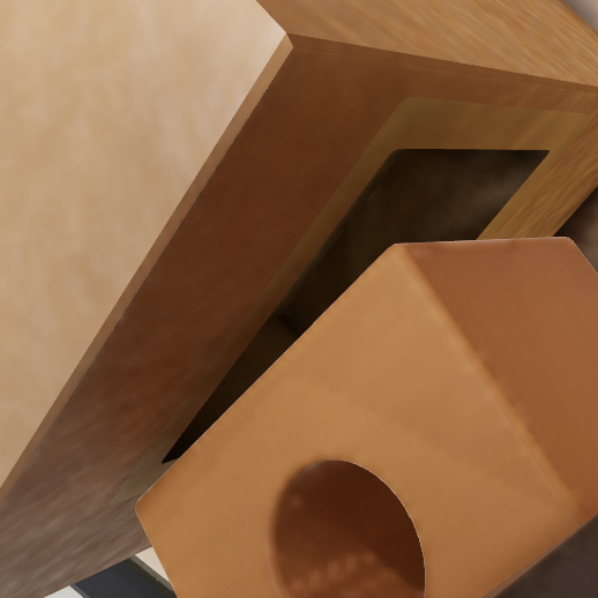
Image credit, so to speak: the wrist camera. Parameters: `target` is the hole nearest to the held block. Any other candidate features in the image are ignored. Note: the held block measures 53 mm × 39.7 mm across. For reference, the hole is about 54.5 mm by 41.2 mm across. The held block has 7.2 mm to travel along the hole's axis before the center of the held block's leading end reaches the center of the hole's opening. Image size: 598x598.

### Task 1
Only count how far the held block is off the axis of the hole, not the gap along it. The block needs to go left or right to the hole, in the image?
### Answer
Right
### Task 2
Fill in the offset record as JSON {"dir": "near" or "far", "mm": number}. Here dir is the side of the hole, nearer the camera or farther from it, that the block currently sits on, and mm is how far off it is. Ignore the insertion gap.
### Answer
{"dir": "near", "mm": 3.9}
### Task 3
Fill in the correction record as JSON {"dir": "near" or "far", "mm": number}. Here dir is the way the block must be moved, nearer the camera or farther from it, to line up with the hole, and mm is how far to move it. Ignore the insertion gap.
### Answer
{"dir": "far", "mm": 3.9}
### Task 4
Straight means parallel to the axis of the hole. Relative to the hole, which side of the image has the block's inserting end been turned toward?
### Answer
Right
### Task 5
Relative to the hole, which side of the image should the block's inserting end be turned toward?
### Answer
Left
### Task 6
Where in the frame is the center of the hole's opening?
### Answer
(363, 300)
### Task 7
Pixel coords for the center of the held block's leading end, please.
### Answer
(355, 364)
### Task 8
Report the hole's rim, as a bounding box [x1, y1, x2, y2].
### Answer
[158, 148, 551, 465]
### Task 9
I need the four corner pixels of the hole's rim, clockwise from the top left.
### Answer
(394, 148), (551, 149), (344, 395), (158, 465)
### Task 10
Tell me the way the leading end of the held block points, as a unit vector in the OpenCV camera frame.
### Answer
[-0.53, -0.79, 0.32]
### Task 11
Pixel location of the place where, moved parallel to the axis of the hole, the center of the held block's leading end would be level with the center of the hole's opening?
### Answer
(321, 323)
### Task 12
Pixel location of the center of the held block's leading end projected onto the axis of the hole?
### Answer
(396, 339)
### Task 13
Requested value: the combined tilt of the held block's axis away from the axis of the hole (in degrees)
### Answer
7.7
